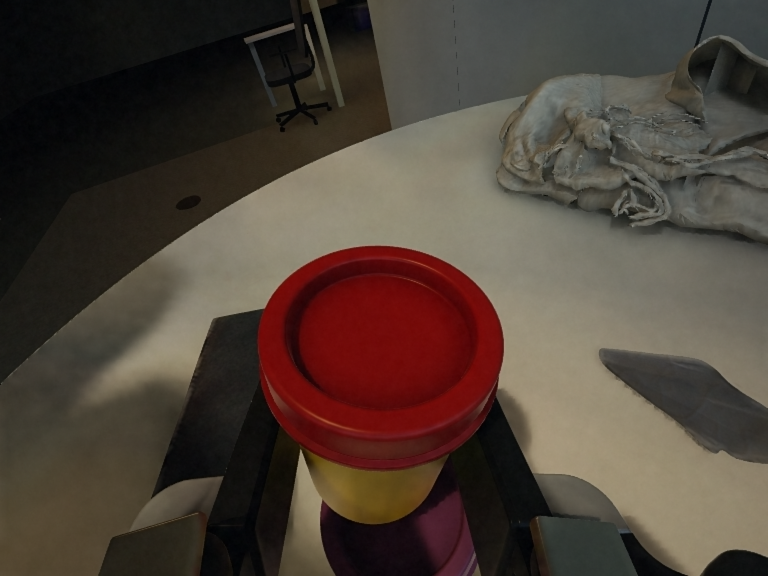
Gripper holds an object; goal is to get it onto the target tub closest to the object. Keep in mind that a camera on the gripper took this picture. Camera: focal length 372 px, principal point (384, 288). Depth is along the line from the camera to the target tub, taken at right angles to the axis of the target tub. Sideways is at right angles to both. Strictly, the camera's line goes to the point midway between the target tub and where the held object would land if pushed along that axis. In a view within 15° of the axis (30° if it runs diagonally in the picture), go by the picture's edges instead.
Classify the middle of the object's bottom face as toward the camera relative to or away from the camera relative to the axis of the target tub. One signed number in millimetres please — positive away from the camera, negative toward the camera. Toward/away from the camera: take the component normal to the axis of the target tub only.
9.5

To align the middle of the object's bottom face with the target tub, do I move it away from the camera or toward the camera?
Toward

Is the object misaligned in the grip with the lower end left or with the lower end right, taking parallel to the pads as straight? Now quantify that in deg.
Left, 1°

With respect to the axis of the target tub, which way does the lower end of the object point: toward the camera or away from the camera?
Away

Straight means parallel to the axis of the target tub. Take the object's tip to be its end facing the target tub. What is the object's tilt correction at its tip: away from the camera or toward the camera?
The tip needs 8° toward the camera.
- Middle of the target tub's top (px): (396, 504)
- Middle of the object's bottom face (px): (374, 451)
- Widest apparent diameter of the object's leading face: 133 px
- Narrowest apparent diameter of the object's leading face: 129 px
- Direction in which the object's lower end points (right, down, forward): [-0.04, 0.71, 0.70]
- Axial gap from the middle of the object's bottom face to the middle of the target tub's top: 16.0 mm
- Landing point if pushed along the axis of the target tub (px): (385, 472)
